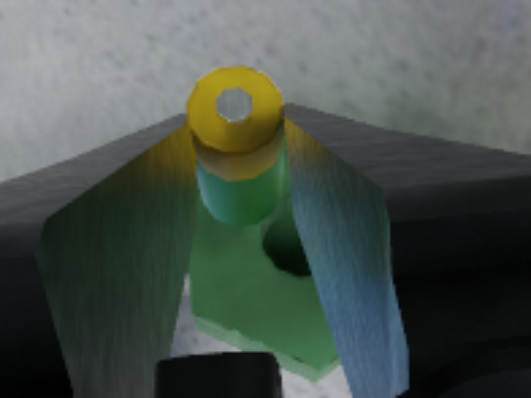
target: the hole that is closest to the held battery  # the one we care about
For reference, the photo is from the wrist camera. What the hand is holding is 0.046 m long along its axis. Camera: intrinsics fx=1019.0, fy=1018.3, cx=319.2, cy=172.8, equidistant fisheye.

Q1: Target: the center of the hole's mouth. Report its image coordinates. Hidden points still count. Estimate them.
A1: [305, 233]

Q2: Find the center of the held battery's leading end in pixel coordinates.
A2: [241, 189]

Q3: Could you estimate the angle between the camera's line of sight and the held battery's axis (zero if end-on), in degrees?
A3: 18

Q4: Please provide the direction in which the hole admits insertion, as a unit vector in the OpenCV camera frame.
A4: [-0.05, 0.31, 0.95]

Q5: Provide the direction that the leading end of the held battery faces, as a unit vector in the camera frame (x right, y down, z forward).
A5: [-0.05, 0.32, 0.95]

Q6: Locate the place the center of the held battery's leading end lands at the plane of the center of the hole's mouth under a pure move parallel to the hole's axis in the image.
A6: [243, 207]

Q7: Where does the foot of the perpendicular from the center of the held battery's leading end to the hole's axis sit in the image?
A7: [307, 216]

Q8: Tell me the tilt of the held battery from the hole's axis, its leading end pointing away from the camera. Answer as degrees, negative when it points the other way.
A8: -1

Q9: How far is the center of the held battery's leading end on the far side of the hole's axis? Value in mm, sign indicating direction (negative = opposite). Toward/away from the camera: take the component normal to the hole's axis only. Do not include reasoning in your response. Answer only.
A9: 5

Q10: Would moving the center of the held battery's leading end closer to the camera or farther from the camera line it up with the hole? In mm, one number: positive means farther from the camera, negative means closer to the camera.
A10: -5
